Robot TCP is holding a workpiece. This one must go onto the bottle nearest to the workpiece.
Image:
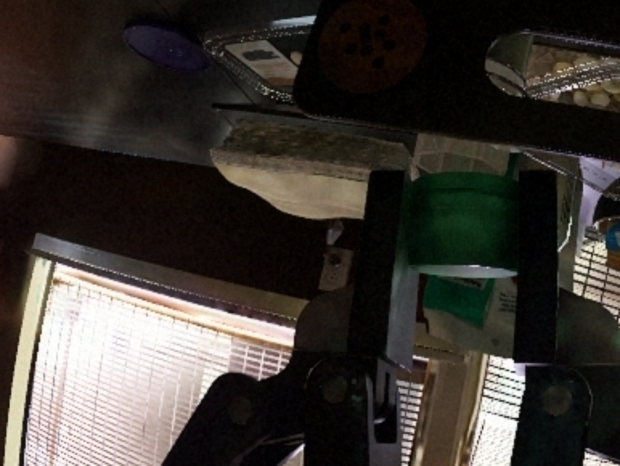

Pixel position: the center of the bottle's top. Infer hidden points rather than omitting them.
(458, 167)

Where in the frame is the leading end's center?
(468, 187)

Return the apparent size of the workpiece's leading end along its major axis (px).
116 px

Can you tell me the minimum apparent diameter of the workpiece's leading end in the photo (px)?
30 px

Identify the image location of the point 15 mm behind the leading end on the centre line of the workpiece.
(465, 257)

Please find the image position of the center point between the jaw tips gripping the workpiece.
(467, 189)

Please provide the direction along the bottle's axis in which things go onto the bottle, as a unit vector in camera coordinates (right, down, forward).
[0.19, -0.96, 0.21]

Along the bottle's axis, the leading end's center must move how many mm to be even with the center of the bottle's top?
3 mm

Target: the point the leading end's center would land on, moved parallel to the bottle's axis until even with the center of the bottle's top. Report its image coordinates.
(471, 172)

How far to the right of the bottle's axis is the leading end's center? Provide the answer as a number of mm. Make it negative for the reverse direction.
3

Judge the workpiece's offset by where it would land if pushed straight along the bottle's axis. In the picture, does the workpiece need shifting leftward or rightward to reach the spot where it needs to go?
It needs shifting leftward.

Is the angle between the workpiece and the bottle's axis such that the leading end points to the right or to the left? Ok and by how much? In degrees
Left, 7.8°

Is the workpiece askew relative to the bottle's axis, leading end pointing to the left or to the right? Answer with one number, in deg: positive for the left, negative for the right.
7.8
